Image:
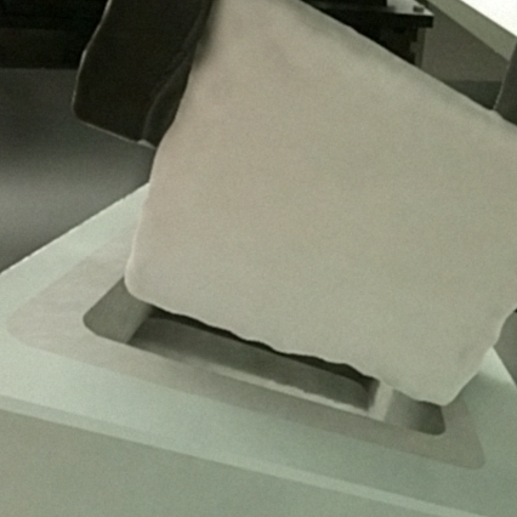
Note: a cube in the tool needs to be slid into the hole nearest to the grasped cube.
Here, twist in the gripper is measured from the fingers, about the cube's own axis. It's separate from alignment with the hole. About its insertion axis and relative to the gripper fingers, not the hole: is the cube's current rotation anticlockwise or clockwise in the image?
clockwise
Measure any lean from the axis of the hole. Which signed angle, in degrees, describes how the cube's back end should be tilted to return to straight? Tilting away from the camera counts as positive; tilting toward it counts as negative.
+7.2°
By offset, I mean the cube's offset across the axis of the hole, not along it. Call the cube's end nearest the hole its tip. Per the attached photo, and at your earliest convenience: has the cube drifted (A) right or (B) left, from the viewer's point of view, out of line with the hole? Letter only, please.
A
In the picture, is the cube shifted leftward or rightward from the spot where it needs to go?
It's shifted rightward.
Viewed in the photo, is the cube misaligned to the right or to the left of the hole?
Right
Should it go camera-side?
No.
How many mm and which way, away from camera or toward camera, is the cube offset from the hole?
1.7 mm toward the camera.
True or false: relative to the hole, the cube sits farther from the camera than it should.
False
